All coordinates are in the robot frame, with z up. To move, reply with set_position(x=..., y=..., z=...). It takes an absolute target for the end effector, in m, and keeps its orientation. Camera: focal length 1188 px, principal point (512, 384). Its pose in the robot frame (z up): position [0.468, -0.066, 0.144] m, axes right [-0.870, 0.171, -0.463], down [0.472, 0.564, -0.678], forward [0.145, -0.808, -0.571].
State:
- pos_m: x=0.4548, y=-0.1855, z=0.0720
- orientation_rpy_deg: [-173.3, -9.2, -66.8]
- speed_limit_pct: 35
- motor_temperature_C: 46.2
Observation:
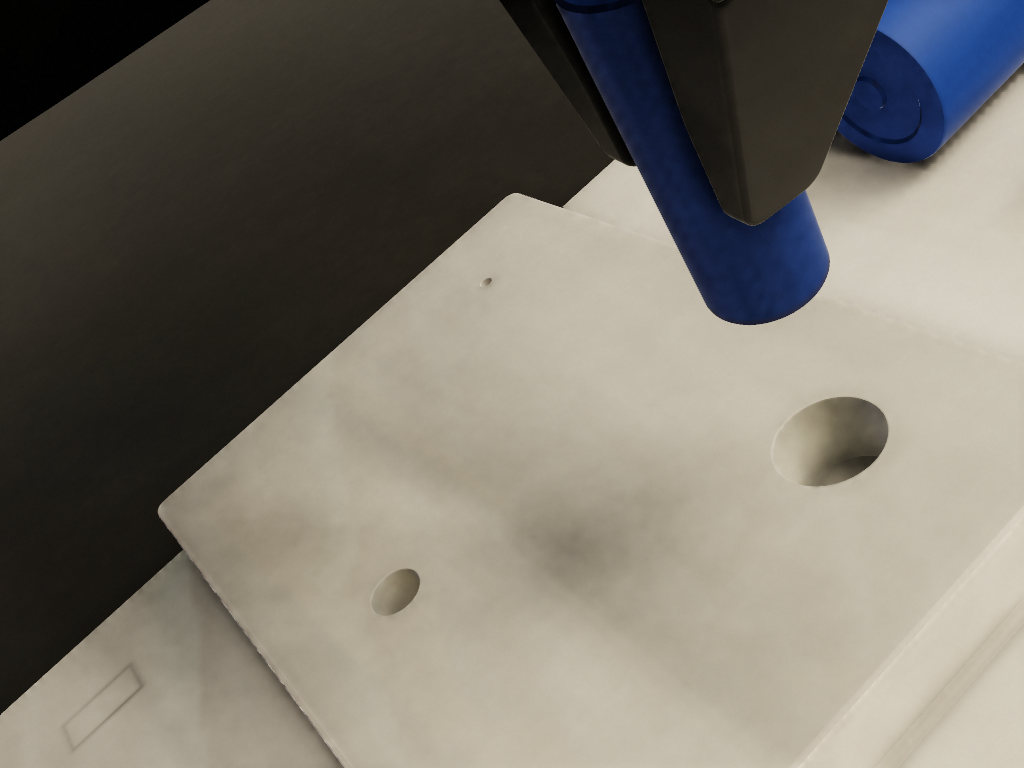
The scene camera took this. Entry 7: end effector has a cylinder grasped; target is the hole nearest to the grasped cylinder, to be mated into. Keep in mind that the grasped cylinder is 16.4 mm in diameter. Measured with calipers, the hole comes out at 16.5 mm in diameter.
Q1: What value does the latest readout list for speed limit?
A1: 35%
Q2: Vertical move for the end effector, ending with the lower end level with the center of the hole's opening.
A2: set_position(x=0.4548, y=-0.1855, z=0.0388)
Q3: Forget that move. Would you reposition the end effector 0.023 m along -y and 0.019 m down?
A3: set_position(x=0.4548, y=-0.2085, z=0.0530)
